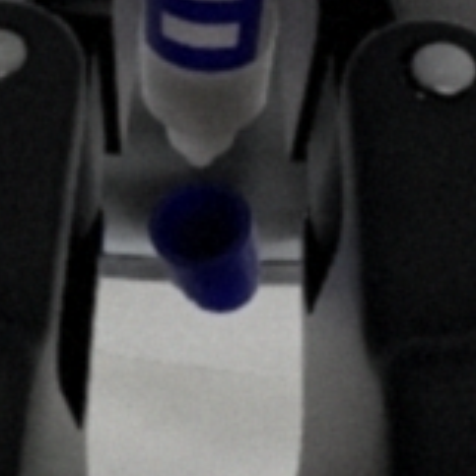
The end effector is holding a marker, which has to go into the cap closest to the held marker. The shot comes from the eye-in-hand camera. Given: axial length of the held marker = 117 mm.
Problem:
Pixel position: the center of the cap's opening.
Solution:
(199, 223)
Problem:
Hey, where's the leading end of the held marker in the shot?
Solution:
(199, 156)
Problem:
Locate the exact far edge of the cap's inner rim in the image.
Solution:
(189, 191)
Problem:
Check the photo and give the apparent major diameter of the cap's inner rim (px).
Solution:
85
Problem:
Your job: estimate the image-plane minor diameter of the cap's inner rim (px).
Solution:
69
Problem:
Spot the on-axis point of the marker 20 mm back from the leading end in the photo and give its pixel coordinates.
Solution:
(204, 80)
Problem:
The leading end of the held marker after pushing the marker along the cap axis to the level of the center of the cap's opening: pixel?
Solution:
(220, 220)
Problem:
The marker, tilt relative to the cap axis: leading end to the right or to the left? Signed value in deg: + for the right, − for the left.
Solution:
-11
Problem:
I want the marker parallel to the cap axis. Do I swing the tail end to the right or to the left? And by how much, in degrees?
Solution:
11° left
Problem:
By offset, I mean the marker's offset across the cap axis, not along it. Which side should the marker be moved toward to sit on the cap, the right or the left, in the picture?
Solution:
left
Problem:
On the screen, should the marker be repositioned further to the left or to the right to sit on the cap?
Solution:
It should be repositioned further to the left.
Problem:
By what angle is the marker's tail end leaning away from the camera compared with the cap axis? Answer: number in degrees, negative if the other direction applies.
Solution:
-4
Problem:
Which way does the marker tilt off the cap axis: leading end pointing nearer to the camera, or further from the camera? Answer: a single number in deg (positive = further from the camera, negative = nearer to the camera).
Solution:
4
